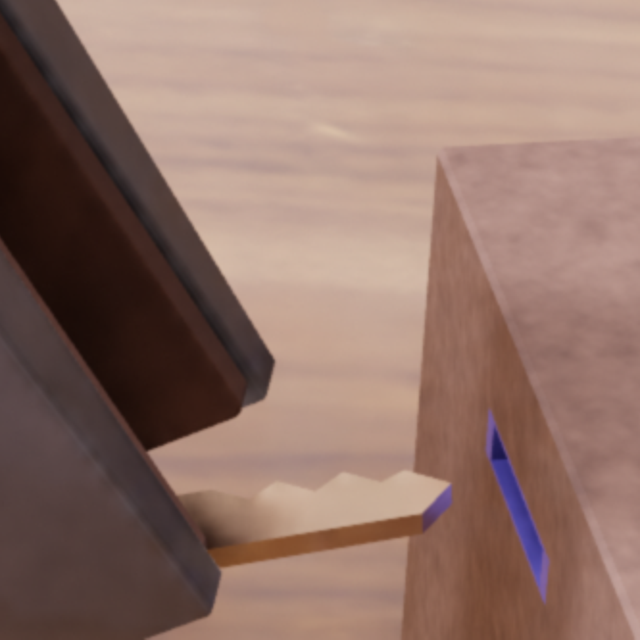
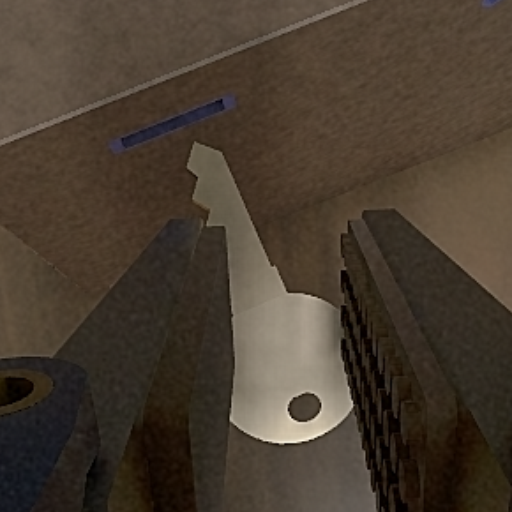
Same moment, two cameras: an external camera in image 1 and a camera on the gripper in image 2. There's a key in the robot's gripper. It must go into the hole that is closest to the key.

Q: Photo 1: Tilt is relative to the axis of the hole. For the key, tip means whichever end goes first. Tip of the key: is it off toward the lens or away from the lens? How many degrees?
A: Toward the lens, 2.7°

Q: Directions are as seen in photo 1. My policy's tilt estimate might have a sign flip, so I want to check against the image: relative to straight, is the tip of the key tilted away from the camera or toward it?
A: The tip is tilted toward the camera.

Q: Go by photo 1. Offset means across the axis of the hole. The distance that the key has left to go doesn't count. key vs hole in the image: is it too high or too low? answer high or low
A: high

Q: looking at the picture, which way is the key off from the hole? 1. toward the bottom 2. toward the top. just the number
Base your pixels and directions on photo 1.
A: 2

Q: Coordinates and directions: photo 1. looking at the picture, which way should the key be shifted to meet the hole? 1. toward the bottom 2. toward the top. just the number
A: 1

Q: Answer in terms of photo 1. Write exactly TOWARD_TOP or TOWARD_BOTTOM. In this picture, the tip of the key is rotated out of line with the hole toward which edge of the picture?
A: TOWARD_TOP

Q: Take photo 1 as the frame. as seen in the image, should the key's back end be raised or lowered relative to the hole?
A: it should be raised.

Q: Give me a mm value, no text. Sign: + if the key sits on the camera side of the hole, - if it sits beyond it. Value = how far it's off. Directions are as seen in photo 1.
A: 3.4

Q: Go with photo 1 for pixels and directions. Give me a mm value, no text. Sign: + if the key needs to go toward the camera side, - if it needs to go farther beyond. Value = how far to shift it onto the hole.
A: -3.4
